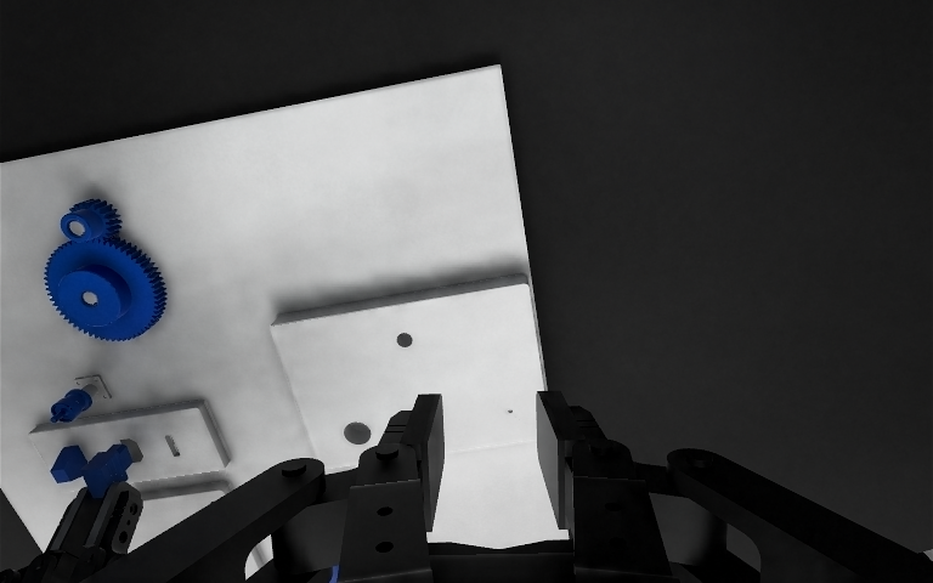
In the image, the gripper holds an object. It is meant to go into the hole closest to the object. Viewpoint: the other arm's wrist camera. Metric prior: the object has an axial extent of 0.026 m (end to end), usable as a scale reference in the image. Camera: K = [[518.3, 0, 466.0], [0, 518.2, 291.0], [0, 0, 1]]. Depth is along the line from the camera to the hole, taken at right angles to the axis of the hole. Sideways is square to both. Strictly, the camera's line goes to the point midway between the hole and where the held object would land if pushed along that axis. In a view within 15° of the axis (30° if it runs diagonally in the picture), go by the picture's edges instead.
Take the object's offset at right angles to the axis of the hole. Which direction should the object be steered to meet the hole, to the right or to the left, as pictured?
It should be steered to the right.
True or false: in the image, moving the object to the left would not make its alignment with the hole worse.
False
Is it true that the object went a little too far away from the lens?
No
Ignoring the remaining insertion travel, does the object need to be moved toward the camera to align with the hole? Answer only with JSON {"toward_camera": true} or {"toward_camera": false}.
{"toward_camera": false}
